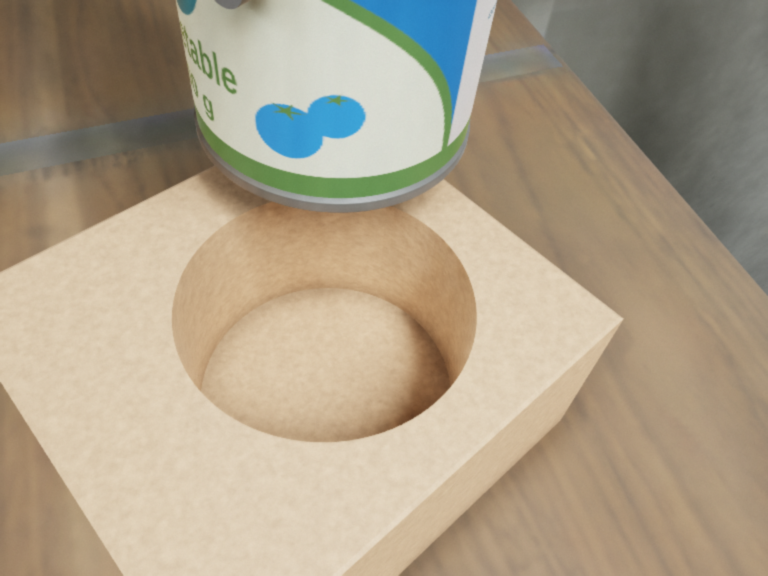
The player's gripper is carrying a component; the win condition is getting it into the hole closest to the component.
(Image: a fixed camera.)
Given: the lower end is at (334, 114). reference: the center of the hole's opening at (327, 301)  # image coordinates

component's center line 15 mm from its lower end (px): (335, 61)
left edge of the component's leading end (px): (196, 110)
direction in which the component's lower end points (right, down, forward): [-0.08, 0.60, 0.80]
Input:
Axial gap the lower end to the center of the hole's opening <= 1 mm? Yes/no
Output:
no
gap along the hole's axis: 16.1 mm
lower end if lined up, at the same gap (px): (326, 254)
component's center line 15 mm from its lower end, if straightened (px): (334, 61)
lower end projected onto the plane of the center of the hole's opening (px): (334, 164)
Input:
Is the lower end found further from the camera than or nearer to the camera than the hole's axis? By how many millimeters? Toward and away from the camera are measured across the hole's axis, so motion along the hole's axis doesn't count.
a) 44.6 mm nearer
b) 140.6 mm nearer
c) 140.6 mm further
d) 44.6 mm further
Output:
d
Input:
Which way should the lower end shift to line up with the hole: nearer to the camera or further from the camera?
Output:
nearer
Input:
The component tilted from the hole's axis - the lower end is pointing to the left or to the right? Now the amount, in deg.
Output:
left, 1°
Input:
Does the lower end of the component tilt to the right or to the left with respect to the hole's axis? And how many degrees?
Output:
left, 1°
